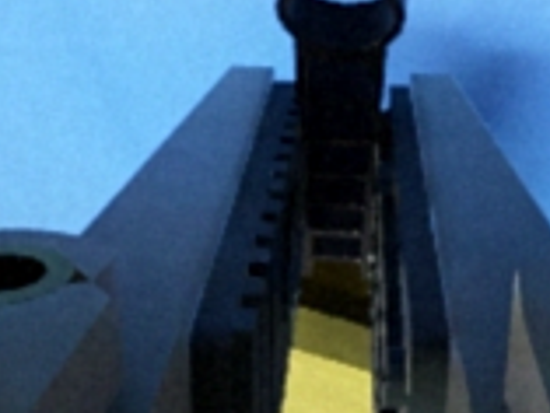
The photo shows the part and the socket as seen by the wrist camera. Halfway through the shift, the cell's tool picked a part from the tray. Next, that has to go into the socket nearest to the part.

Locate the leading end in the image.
[337, 258]

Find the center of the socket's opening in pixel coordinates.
[334, 274]

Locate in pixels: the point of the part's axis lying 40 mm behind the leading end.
[341, 39]

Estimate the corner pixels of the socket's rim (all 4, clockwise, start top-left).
[296, 220], [399, 252], [373, 330], [267, 297]

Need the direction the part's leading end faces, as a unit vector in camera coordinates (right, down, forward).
[-0.06, 0.38, 0.92]

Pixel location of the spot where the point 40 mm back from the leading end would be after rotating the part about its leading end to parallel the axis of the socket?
[342, 57]

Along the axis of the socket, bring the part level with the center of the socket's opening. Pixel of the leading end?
[337, 270]

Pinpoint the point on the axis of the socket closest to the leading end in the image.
[334, 262]

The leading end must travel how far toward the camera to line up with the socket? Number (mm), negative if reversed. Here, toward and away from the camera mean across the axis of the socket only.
0

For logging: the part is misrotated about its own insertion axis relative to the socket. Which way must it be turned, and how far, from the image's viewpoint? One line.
clockwise 14 degrees

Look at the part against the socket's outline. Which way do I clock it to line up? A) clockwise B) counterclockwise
A

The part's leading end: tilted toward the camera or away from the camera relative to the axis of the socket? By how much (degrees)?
Toward, 2°

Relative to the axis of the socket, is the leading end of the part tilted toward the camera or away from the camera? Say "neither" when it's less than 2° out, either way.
Toward
